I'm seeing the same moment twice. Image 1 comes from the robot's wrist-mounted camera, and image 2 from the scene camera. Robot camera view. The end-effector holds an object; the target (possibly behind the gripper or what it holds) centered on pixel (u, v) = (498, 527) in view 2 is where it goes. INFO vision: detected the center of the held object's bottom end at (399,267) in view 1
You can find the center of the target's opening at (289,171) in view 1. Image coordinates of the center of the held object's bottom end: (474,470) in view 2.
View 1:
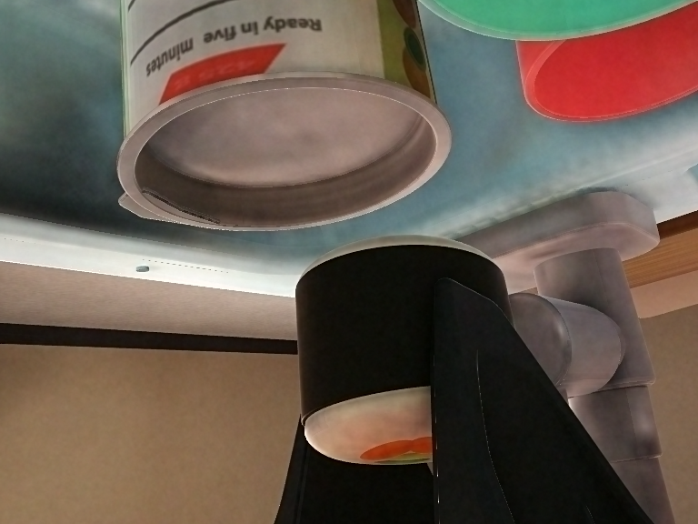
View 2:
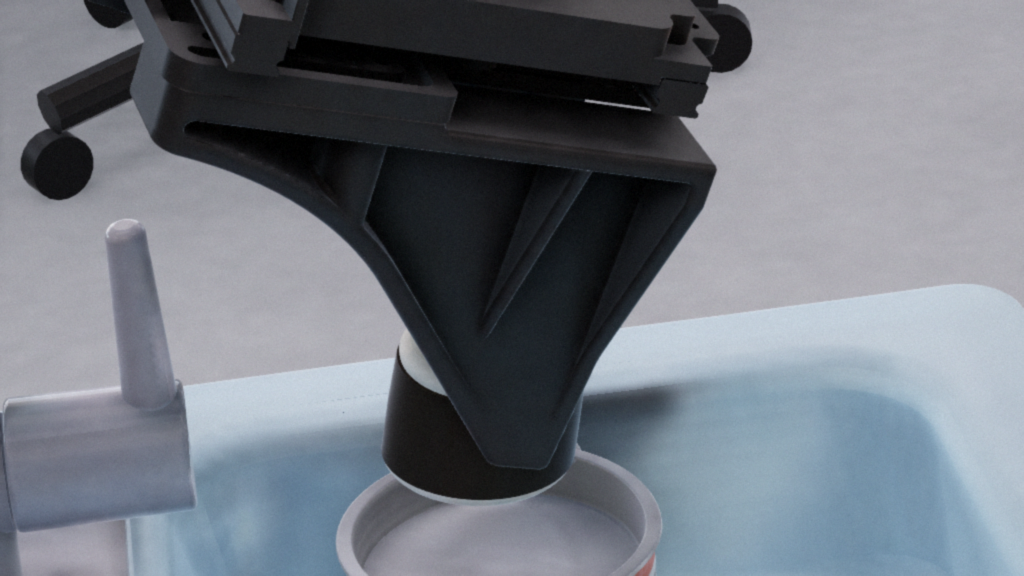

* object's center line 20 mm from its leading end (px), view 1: (414,373)
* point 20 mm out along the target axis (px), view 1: (300,263)
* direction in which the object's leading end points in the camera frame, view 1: [-0.09, -0.88, 0.46]
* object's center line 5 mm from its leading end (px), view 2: (477,449)
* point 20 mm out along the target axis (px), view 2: (491,443)
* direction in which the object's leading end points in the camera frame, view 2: [-0.11, 0.85, 0.52]
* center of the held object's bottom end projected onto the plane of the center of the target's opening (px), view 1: (378,140)

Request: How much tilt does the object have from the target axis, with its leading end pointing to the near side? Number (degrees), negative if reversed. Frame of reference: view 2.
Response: -4

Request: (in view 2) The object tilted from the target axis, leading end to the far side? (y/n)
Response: yes

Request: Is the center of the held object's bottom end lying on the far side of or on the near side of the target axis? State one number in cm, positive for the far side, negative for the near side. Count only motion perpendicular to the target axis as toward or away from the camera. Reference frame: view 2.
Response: -1.95

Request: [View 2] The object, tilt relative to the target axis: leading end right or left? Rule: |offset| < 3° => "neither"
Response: left

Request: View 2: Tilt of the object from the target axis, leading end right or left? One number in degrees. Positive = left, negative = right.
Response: 10
